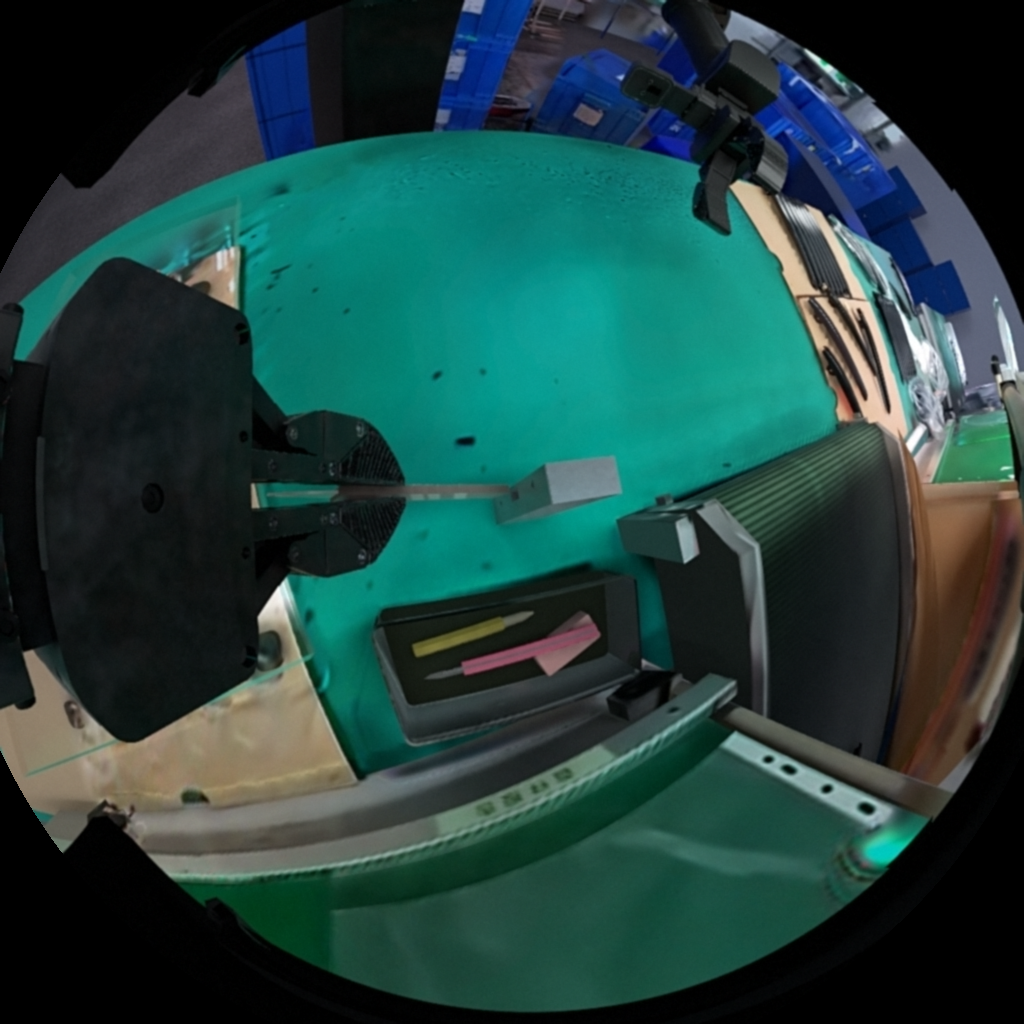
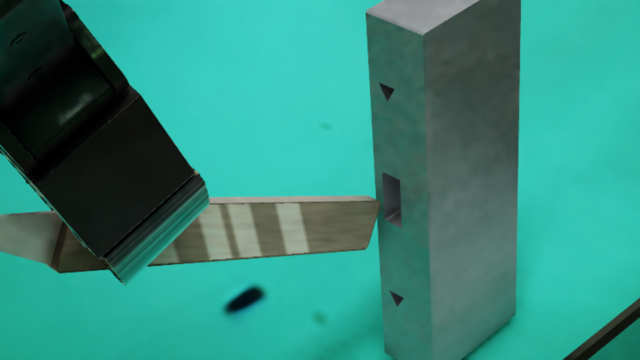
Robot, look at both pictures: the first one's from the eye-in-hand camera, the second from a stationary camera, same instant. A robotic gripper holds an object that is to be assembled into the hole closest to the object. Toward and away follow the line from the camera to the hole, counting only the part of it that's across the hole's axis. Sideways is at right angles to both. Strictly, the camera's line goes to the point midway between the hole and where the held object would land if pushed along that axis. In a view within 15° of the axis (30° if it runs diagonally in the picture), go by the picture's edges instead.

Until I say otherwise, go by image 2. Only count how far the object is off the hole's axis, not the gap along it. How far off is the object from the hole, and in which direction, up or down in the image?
1.3 mm down
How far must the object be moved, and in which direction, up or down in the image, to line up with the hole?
1.3 mm up
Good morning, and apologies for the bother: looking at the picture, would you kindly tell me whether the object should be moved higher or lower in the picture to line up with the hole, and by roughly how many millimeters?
Higher, by 1.3 mm
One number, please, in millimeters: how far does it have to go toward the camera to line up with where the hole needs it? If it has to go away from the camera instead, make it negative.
+8.1 mm
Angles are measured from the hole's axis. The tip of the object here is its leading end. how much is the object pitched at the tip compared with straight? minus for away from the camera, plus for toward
-20°
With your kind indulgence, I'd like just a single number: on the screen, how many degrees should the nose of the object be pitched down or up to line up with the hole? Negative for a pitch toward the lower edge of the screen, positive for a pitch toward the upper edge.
+20°
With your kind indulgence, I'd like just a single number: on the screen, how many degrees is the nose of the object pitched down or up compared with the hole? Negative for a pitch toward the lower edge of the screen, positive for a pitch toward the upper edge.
-20°
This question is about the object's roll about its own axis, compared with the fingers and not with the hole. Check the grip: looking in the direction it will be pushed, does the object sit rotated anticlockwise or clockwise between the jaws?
It sits rotated anticlockwise between the jaws.
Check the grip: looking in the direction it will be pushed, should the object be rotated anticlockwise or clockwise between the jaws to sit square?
It should be rotated clockwise between the jaws.
